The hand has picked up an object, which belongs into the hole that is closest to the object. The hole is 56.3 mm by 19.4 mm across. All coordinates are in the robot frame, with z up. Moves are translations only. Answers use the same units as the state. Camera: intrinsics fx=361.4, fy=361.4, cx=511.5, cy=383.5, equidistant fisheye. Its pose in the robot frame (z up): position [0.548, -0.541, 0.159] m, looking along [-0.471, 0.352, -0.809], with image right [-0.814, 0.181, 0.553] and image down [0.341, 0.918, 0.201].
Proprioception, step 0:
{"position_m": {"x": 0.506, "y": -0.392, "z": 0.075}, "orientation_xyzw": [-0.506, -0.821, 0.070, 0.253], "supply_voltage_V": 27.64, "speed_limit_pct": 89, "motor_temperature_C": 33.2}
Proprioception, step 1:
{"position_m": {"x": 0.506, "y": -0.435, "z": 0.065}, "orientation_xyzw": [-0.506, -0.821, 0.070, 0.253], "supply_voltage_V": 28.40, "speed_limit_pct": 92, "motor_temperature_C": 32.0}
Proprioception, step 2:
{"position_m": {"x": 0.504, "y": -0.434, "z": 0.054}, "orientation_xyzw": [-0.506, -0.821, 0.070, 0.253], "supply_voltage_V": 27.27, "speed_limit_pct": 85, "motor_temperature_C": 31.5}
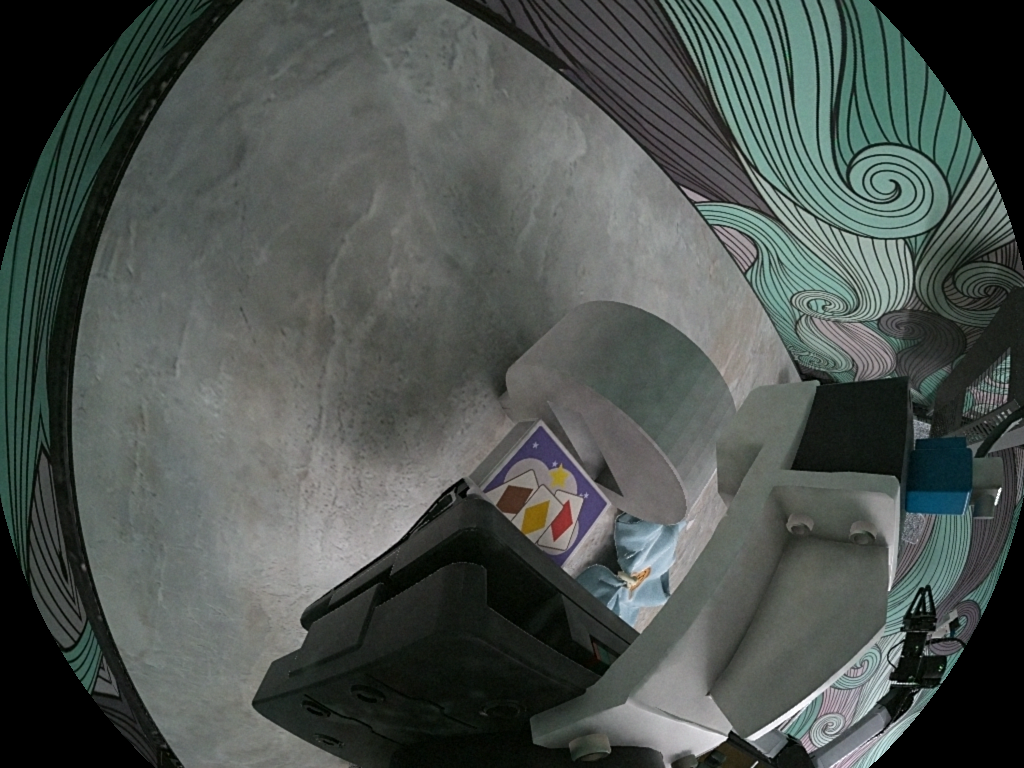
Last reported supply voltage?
27.27 V
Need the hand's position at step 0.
{"x": 0.506, "y": -0.392, "z": 0.075}
